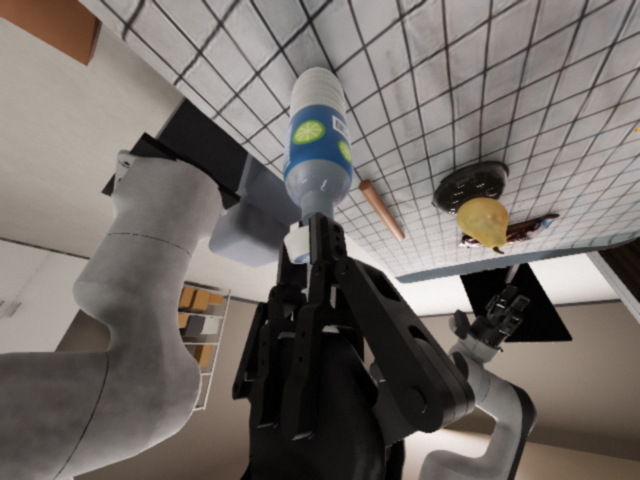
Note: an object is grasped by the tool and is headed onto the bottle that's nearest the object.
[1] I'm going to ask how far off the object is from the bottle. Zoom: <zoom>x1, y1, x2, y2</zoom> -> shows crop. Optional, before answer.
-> <zoom>240, 170, 360, 290</zoom>
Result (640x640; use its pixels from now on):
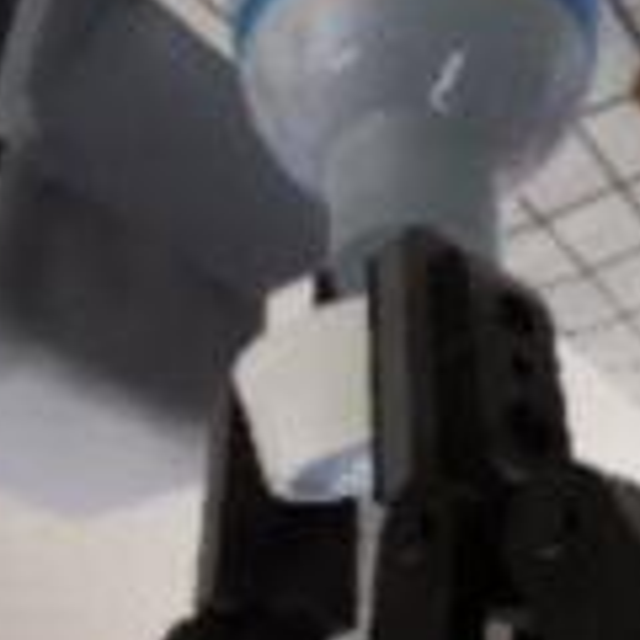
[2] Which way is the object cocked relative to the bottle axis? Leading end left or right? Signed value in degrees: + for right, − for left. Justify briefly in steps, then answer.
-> Leading end at [344, 347]
10 mm back along its center line: [364, 413]
If it were straight, that would be at [342, 412]
The difference has a component of 22.6 px right
At about 7.46 px/mm, that's 22.6 / 7.46 = 3.0 mm
Its rear end leans asin(3.0 / 10) = 17° that way, so its leading end points left
So: -17
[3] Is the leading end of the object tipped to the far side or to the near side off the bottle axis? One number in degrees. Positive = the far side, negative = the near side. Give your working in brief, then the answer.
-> If it were straight, the object would be seen about 59° from end-on
It's seen about 68° from end-on
Its rear end leans 68 - 59 = 9° to the far side, so its leading end points to the near side
So: -9
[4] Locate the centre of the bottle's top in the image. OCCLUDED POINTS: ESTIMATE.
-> [416, 276]
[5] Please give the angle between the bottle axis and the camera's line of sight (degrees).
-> 55
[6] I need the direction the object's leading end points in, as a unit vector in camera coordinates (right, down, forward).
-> [-0.30, -0.89, 0.33]
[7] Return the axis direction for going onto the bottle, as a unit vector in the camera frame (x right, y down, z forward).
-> [-0.01, -0.87, 0.50]
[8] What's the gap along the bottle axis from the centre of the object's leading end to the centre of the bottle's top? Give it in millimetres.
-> 12.3 mm
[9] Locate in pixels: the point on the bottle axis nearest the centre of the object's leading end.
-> [416, 348]
